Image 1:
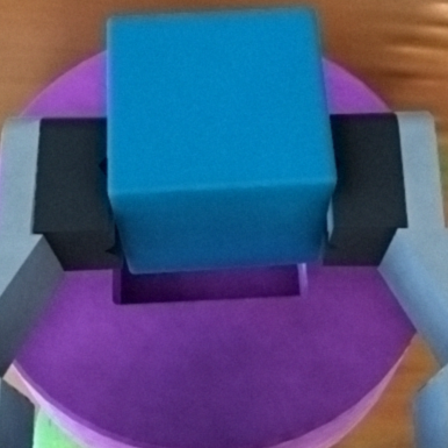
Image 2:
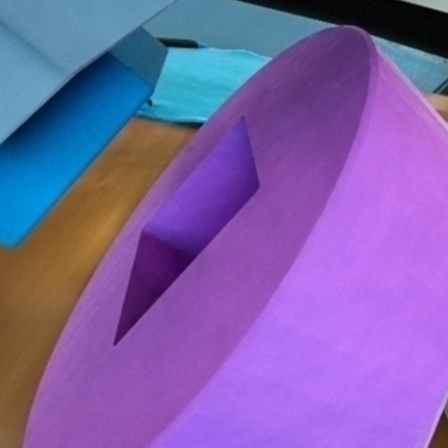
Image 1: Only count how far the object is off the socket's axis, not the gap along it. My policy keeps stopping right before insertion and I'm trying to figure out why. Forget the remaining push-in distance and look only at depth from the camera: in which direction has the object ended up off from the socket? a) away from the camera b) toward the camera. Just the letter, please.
b

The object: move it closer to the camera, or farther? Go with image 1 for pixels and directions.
Farther

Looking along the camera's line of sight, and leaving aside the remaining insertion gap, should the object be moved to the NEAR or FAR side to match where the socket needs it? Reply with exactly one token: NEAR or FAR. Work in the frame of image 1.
FAR

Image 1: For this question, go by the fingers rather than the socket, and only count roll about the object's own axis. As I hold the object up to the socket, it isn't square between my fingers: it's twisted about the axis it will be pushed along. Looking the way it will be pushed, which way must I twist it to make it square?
Clockwise

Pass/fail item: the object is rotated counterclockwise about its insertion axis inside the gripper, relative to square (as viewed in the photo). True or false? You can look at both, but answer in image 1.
True

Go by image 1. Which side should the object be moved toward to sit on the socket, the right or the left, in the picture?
left

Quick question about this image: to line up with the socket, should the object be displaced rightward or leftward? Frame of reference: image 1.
It should be displaced leftward.

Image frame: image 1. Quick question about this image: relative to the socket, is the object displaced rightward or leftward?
It's displaced rightward.
